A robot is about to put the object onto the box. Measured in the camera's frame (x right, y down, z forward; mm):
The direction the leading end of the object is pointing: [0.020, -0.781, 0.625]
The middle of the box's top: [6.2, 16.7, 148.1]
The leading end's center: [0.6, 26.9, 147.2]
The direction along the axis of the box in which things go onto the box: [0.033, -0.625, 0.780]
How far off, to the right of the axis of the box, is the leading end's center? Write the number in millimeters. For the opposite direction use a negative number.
-5.3

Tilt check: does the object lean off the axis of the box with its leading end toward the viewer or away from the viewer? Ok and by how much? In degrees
Toward, 13°

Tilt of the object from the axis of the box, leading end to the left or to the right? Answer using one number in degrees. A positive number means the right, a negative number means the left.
-1

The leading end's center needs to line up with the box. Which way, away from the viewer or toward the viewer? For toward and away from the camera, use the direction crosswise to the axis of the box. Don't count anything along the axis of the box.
Toward
